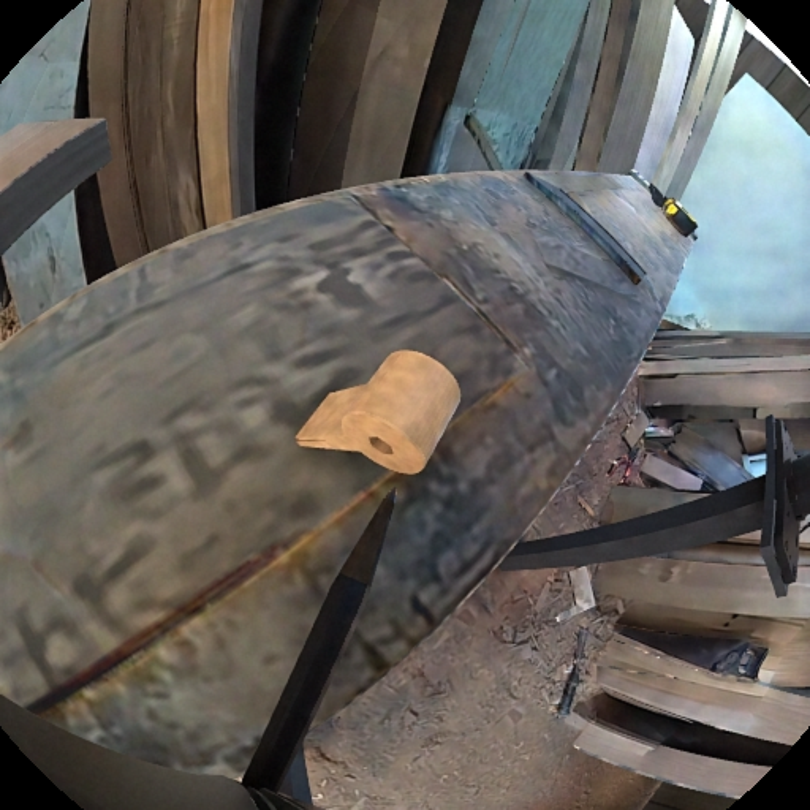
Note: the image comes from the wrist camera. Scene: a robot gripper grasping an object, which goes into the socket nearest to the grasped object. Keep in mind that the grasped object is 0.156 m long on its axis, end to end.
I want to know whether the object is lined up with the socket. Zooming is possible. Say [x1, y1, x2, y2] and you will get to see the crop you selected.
[260, 390, 510, 640]
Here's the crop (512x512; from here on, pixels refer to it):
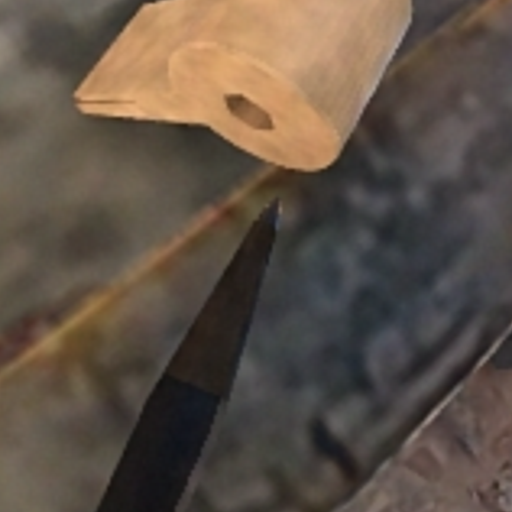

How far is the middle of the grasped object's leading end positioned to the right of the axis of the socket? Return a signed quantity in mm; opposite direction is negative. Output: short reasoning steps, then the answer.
Leading end at [277, 198], socket at [249, 112]
Gap along the axis ≈ 6.5 mm
Pushed straight in, it lands at [307, 146]
Its miss has a component of 67.6 px to the right
Scale that way ≈ 9.77 px/mm
Offset = 67.6 / 9.77 = 6.9 mm
Final answer: 6.9

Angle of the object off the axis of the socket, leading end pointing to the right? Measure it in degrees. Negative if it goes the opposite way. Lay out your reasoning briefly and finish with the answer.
Leading end at [277, 198]
30 mm back along its center line: [154, 481]
If it were straight, that would be at [116, 464]
The difference has a component of 42.2 px to the right
At about 11.2 px/mm, that's 42.2 / 11.2 = 3.8 mm
Its tail end leans asin(3.8 / 30) = 7° that way, so its leading end points to the left
Final answer: -7
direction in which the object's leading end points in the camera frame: [0.36, -0.80, 0.48]
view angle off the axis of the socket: 66°
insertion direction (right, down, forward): [0.46, -0.72, 0.52]
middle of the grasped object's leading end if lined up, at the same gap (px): [216, 163]
